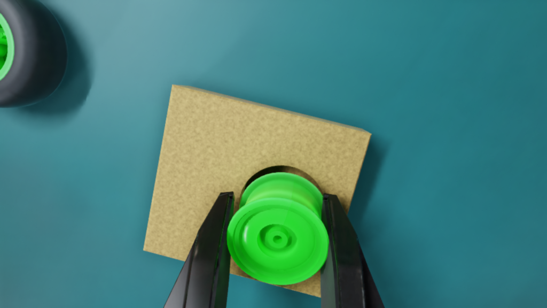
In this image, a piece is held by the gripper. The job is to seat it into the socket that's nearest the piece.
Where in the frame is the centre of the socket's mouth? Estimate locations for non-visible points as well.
(281, 208)
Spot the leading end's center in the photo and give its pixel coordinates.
(282, 212)
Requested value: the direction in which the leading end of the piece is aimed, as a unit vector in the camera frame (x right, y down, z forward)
[0.13, -0.35, 0.93]
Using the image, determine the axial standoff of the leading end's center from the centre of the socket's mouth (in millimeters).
4 mm
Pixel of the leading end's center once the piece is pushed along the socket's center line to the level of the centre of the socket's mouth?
(283, 208)
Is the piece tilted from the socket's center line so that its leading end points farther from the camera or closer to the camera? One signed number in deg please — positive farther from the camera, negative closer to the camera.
-11
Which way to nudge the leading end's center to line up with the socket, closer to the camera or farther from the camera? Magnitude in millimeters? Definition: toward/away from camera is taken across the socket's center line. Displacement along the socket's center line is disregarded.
0 mm
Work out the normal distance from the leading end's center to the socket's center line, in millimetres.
1 mm
